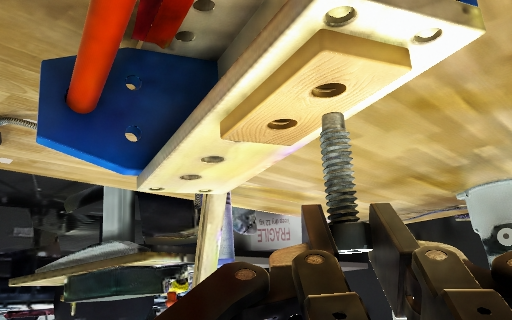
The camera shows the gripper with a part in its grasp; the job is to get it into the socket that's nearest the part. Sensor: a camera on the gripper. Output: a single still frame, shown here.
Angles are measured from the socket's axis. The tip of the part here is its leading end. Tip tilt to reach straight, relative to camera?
1.8° away from the camera.
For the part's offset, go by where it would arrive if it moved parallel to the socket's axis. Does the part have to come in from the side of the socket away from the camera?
No
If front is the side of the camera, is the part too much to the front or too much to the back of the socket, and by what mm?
Too much to the front, 2.1 mm.
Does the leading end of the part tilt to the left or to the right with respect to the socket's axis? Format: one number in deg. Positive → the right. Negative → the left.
+1.2
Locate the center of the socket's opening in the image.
[329, 91]
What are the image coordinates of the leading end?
[332, 115]
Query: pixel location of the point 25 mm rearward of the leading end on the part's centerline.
[339, 179]
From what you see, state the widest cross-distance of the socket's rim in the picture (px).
36
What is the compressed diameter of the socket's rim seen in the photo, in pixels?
14
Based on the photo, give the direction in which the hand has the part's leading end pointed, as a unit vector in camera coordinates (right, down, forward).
[-0.06, -0.96, 0.26]
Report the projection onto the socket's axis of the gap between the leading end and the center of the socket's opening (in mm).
10.9
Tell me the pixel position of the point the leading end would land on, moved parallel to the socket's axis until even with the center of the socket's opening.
[328, 88]
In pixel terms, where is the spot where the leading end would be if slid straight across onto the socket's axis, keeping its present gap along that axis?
[332, 117]
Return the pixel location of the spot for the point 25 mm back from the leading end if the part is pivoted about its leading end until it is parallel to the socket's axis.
[340, 179]
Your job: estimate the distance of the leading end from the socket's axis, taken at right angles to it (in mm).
2.1
